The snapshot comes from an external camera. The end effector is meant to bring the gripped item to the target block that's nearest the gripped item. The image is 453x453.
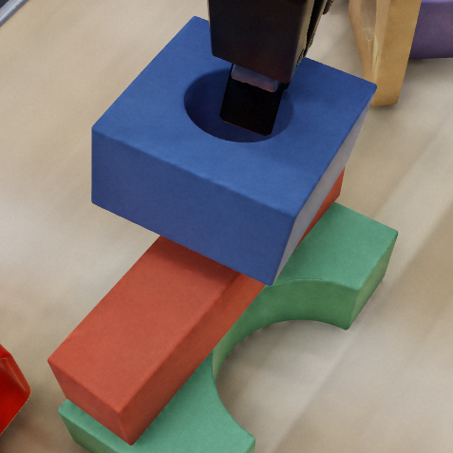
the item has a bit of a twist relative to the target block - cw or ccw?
ccw

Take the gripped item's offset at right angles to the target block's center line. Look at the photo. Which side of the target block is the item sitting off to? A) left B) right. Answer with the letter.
B

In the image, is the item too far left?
No

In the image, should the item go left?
Yes

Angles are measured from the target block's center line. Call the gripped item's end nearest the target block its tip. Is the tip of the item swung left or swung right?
It's swung left.

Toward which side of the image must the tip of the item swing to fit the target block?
Right

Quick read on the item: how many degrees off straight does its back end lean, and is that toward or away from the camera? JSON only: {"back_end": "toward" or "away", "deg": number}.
{"back_end": "away", "deg": 6}

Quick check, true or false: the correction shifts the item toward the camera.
True

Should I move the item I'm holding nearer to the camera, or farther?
I should move it nearer.

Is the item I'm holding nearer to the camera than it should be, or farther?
It's farther than it should be.
